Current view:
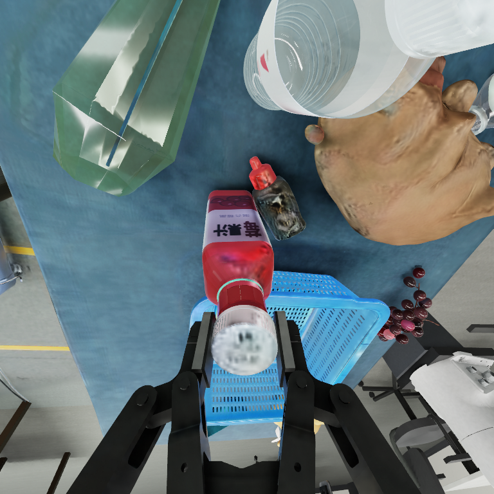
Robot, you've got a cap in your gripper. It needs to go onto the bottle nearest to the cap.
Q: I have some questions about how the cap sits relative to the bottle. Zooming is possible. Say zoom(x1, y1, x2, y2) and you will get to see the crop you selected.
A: zoom(190, 250, 300, 360)
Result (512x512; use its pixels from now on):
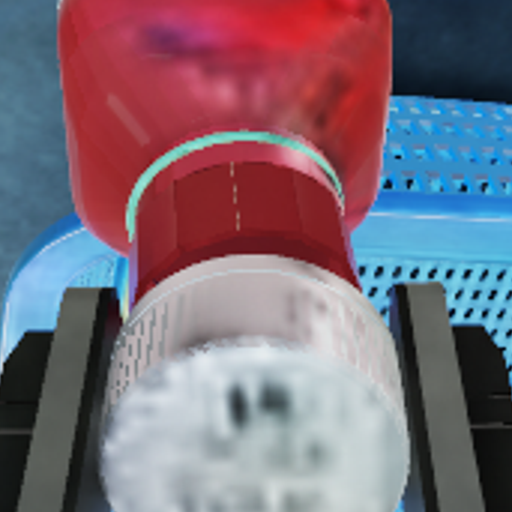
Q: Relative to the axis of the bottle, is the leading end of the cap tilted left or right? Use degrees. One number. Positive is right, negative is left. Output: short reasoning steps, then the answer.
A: Leading end at [254, 377]
10 mm back along its center line: [254, 430]
If it were straight, that would be at [262, 442]
The difference has a component of 6.7 px left
At about 7.69 px/mm, that's 6.7 / 7.69 = 0.9 mm
Its back end leans asin(0.9 / 10) = 5° that way, so its leading end points right
=> 5
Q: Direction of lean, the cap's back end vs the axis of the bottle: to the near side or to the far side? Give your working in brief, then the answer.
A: If it were straight, the cap would be seen about 54° from end-on
It's seen about 41° from end-on
Its back end leans 54 - 41 = 13° to the near side, so its leading end points to the far side
=> Near side
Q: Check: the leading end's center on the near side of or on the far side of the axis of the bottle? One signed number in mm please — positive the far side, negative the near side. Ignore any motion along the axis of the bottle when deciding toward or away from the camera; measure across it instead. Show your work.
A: Leading end at [254, 377], bottle at [246, 311]
Gap along the axis ≈ 9.5 mm
Pushed straight on, it lands at [248, 321]
Its miss has a component of 10.1 px to the far side
Scale that way ≈ 4.51 px/mm
Offset = 10.1 / 4.51 = 2.2 mm
=> 2.2
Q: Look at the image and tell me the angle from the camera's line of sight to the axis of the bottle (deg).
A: 51°
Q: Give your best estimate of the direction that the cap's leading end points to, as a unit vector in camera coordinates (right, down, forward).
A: [0.00, -0.34, 0.94]
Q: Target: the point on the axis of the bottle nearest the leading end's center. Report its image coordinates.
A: [253, 367]
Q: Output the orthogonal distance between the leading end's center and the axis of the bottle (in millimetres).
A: 2.2 mm
